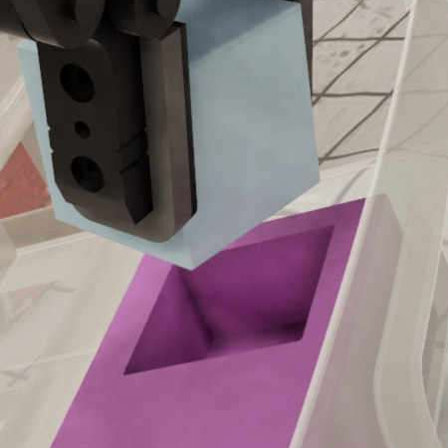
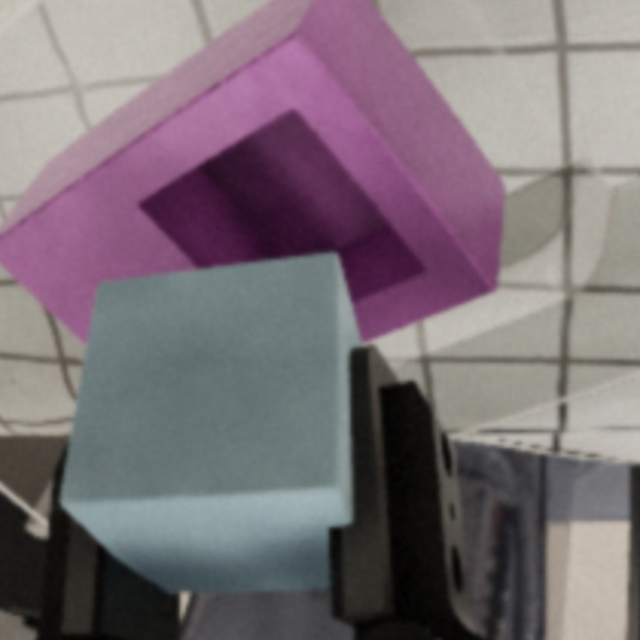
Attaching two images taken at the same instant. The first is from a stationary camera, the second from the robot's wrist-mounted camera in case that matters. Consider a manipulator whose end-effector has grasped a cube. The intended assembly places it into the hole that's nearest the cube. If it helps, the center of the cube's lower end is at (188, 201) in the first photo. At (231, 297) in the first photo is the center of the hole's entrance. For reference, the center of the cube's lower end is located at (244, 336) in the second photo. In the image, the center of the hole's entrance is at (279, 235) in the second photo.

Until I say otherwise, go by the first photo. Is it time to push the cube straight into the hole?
No. Tilt the cube's back end 15° left and 5° away from the camera, pivoting on its leading end. Twist it 28° counterclockwise, as seen from its back end. Move the cube 1 mm left and 1 mm away from the camera. Then guide it straight in.
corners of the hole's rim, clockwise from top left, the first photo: (173, 262), (335, 224), (301, 340), (122, 375)
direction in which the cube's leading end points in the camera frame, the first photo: [0.13, 0.86, 0.49]
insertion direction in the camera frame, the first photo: [0.40, 0.80, 0.44]
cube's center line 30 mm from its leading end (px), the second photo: (232, 517)
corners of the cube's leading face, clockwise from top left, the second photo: (96, 280), (337, 249), (373, 384), (173, 402)
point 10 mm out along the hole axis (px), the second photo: (264, 273)
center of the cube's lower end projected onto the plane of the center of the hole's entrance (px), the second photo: (280, 243)
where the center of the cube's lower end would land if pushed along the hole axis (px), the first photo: (237, 299)

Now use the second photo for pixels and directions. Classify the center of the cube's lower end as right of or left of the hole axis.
right
